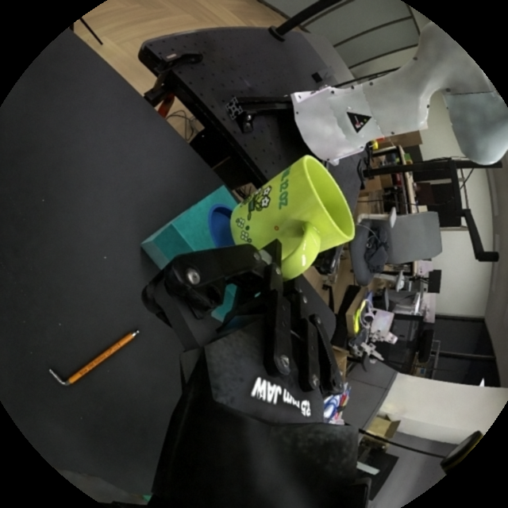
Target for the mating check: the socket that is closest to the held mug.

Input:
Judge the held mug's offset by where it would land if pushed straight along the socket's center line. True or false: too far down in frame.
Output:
True

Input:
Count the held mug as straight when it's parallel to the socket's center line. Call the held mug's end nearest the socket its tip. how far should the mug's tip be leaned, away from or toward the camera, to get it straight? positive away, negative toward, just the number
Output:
-17°

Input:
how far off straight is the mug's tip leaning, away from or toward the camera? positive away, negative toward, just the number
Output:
+17°

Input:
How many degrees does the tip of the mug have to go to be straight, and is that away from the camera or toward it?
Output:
17°, toward the camera
